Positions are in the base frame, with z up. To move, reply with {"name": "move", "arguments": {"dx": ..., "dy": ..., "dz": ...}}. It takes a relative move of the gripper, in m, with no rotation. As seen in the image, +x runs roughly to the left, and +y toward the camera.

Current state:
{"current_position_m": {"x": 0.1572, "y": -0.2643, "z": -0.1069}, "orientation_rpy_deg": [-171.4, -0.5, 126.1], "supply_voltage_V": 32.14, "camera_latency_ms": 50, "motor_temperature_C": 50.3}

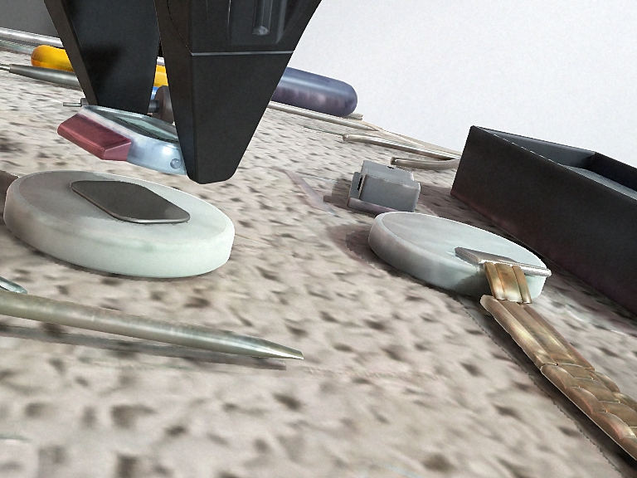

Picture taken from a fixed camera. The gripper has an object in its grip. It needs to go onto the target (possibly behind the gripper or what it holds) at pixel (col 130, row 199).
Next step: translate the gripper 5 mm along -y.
{"name": "move", "arguments": {"dx": 0.0000, "dy": -0.0050, "dz": 0.0000}}

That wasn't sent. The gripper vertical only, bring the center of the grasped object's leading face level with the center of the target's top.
{"name": "move", "arguments": {"dx": 0.0000, "dy": 0.0000, "dz": -0.0123}}

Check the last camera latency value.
50 ms
